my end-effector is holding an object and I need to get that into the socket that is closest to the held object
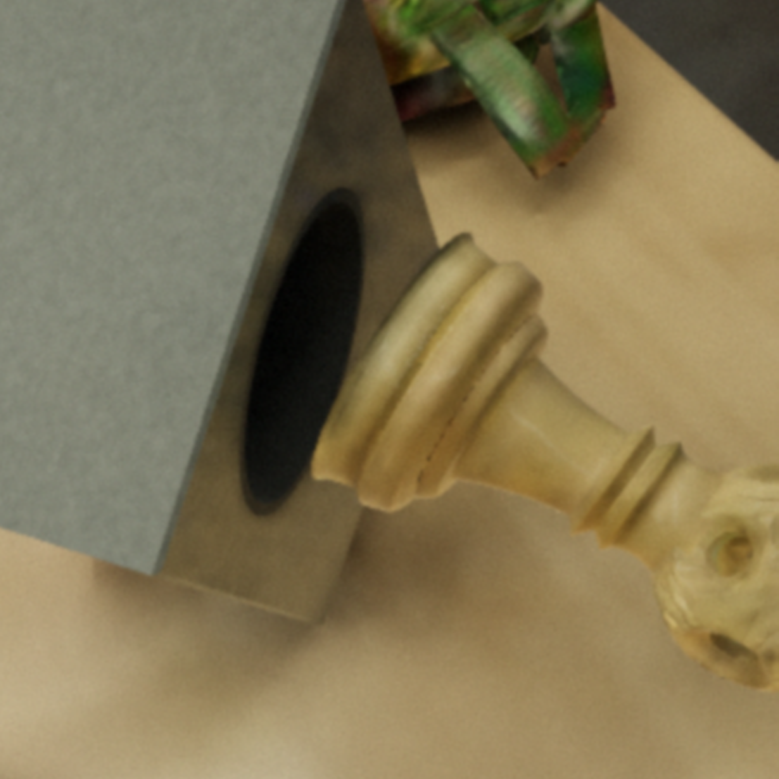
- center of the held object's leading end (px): x=391, y=362
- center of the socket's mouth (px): x=306, y=359
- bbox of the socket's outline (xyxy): [245, 202, 360, 503]
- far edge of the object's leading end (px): x=416, y=367
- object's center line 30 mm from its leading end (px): x=658, y=509
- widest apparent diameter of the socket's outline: 310 px
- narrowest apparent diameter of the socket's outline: 87 px
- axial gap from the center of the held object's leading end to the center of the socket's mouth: 0.0087 m
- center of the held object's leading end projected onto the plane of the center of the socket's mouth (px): x=312, y=346
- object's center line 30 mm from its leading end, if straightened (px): x=704, y=425

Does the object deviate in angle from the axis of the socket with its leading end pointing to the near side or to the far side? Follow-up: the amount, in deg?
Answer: near side, 1°

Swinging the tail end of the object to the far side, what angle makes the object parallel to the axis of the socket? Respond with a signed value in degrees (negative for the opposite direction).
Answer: -1

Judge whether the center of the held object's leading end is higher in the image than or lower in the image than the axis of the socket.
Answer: higher

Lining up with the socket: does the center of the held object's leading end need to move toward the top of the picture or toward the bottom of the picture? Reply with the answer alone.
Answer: down

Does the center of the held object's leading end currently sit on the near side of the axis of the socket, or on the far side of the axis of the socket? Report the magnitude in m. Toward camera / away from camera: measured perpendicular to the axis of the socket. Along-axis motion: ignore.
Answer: far side, 0.0012 m

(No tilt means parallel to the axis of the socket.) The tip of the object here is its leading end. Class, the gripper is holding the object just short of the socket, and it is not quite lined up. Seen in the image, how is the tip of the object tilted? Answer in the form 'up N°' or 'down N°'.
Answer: up 17°
